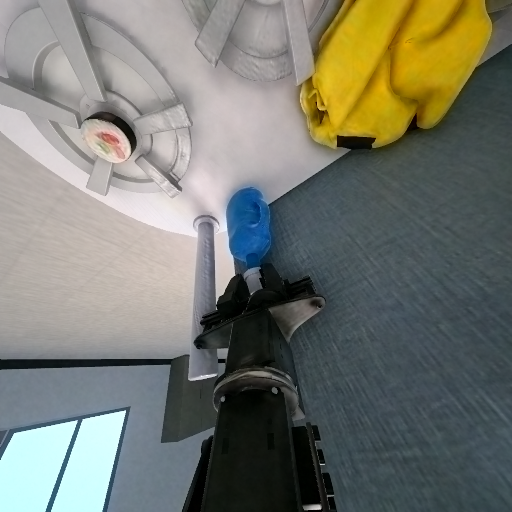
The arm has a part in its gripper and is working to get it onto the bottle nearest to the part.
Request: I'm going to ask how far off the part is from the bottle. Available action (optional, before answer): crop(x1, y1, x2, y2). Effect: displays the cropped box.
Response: crop(200, 230, 300, 330)
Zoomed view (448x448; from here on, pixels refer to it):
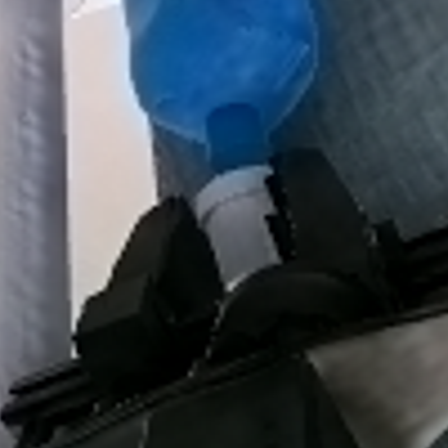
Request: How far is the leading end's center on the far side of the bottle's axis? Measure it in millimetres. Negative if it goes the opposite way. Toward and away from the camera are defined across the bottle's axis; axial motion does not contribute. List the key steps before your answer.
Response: Leading end at [247, 193], bottle at [240, 161]
Gap along the axis ≈ 8.0 mm
Pushed straight on, it lands at [242, 166]
Its miss has a component of 5.9 px away from the camera
Scale that way ≈ 2.26 px/mm
Offset = 5.9 / 2.26 = 2.6 mm
Final answer: +2.6
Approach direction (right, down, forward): [-0.16, -0.78, 0.61]
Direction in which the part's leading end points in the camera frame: [-0.22, -0.80, 0.56]
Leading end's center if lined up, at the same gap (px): [245, 188]
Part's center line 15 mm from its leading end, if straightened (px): [257, 248]
